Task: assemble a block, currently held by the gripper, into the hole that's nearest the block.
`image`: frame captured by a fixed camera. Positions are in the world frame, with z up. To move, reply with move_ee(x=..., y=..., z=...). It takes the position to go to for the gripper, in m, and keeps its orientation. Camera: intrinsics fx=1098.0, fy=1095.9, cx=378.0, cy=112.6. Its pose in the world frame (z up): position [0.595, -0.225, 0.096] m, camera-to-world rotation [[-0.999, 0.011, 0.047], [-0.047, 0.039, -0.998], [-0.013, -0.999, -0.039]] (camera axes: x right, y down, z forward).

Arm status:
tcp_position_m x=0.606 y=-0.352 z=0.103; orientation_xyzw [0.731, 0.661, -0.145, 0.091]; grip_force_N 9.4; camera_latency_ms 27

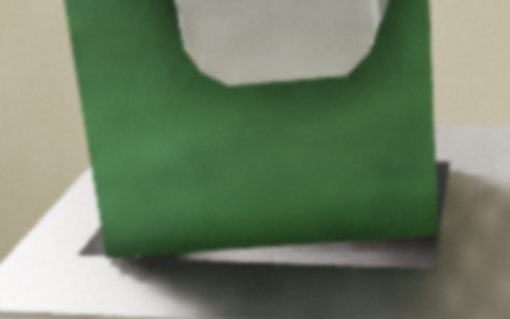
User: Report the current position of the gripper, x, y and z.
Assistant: x=0.606 y=-0.352 z=0.103
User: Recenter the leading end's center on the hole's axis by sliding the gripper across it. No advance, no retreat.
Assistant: move_ee(x=0.606, y=-0.352, z=0.103)
